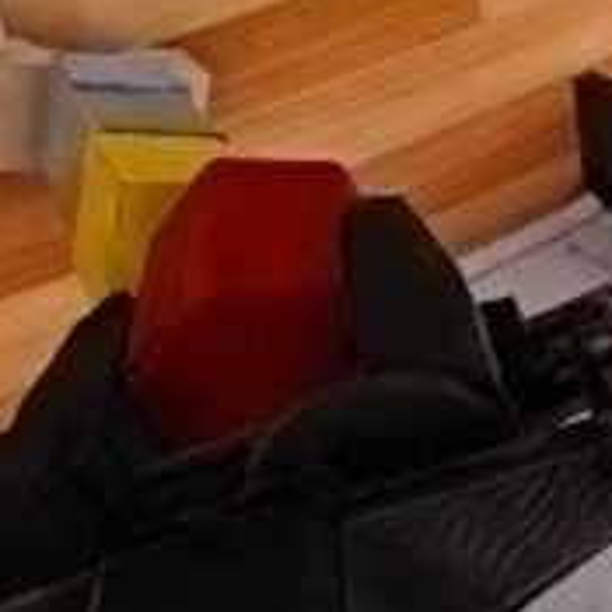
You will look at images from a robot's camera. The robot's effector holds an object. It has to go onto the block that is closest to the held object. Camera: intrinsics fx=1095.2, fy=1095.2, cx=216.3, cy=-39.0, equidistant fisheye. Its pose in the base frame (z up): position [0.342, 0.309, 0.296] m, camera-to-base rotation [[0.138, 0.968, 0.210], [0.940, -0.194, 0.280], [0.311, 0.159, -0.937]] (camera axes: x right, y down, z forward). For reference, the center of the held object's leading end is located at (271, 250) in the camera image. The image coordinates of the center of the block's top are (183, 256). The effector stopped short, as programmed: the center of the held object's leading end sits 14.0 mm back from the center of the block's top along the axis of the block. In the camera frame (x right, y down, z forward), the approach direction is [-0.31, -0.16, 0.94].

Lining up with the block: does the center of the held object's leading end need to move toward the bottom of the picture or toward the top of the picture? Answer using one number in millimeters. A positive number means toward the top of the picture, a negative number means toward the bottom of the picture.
-5.6

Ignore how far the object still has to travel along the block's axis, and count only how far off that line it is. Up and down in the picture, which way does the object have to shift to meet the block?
Down

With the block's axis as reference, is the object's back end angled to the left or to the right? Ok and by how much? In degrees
21° left

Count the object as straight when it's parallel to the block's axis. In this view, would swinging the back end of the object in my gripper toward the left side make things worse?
Yes

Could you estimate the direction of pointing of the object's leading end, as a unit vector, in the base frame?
[-0.06, 0.37, -0.93]

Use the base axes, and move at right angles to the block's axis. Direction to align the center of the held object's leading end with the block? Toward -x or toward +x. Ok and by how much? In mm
3.8 mm +x

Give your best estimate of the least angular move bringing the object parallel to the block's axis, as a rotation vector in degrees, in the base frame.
[-22, -4, 0]

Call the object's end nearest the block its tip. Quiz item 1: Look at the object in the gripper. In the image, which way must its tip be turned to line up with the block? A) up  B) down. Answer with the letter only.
B

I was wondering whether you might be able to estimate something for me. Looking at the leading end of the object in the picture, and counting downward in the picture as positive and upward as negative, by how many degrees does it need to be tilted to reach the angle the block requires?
+7°

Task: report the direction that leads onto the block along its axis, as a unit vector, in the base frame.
[0.00, 0.00, -1.00]

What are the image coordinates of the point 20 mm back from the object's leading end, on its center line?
(270, 315)

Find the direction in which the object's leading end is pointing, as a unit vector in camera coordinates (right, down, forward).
[0.05, -0.28, 0.96]

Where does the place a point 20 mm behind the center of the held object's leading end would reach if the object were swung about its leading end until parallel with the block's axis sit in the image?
(316, 299)
